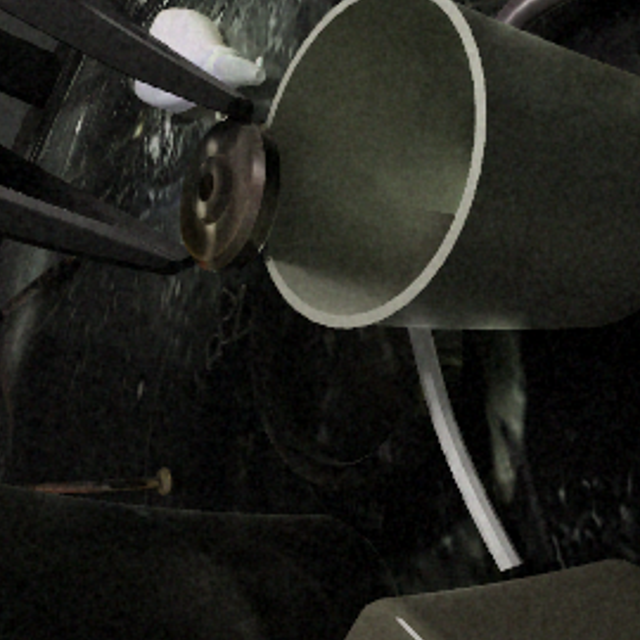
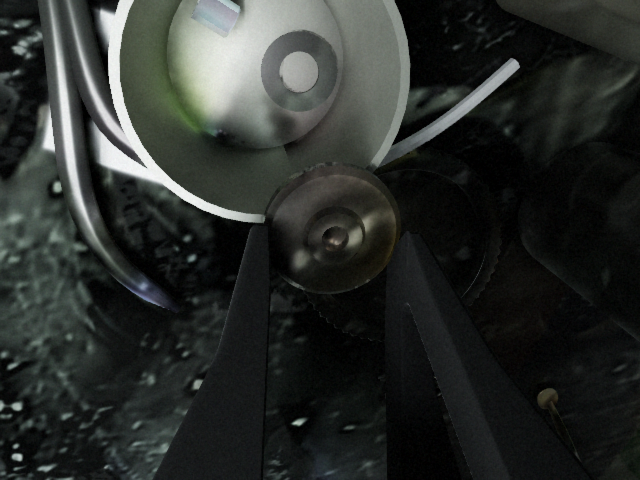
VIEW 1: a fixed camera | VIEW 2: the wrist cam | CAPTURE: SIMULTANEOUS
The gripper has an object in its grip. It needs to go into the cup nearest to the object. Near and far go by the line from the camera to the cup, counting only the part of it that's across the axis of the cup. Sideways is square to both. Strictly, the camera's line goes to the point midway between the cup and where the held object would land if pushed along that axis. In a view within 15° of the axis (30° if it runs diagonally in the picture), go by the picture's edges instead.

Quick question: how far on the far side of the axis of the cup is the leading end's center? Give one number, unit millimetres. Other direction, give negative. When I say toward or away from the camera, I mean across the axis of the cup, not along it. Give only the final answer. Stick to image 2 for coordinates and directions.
34.1
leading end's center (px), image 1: (240, 196)
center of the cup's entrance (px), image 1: (353, 147)
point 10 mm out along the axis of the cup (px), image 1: (300, 132)
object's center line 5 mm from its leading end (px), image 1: (216, 189)
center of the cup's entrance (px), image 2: (265, 84)
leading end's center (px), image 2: (330, 226)
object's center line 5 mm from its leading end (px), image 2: (333, 235)
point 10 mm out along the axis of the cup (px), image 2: (268, 91)
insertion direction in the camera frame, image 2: [-0.14, -0.40, 0.91]
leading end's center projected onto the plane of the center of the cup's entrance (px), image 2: (329, 225)
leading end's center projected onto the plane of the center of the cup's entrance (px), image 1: (243, 197)
